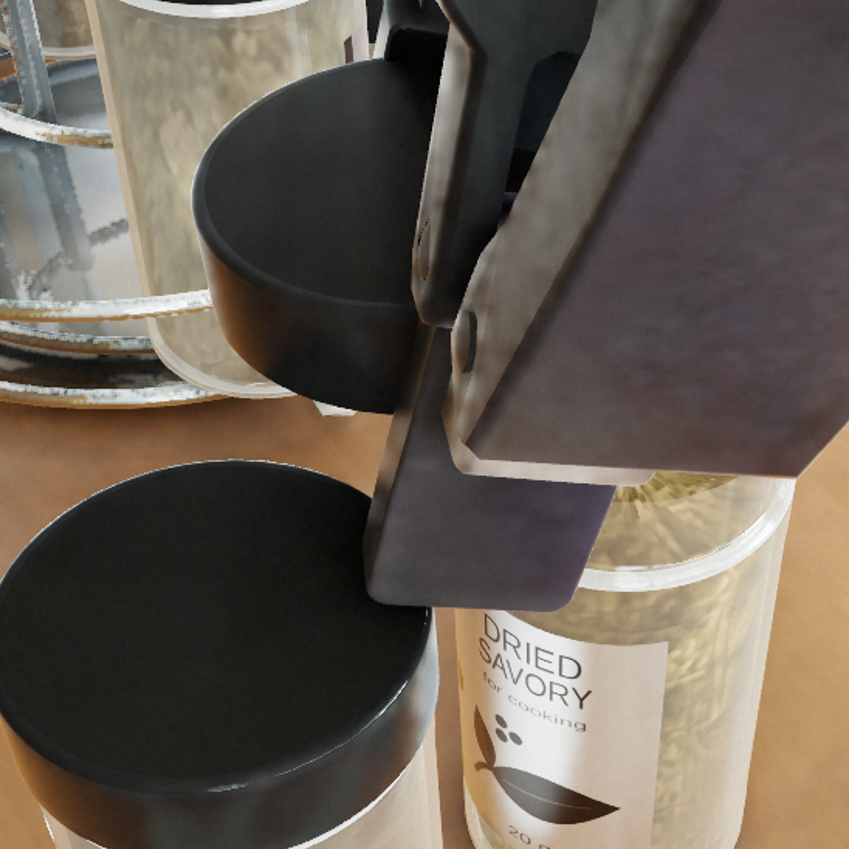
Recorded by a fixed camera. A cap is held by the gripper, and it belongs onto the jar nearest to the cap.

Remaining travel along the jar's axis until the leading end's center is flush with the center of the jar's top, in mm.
33.3 mm
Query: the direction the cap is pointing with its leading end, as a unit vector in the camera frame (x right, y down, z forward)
[-0.01, 0.68, 0.73]
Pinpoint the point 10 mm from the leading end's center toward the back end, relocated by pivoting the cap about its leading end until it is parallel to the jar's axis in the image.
(425, 191)
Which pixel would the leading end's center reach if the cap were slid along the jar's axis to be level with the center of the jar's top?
(443, 497)
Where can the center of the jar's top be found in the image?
(622, 448)
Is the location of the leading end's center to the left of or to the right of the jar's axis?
left
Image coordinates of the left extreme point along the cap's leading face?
(213, 277)
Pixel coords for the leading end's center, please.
(430, 271)
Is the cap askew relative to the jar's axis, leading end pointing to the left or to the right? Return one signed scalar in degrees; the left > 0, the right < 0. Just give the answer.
-3
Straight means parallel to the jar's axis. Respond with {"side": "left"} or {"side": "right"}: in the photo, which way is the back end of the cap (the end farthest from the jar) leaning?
{"side": "left"}
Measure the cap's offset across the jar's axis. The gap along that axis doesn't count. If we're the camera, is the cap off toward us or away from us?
toward us
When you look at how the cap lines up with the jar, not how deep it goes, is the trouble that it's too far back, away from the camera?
No
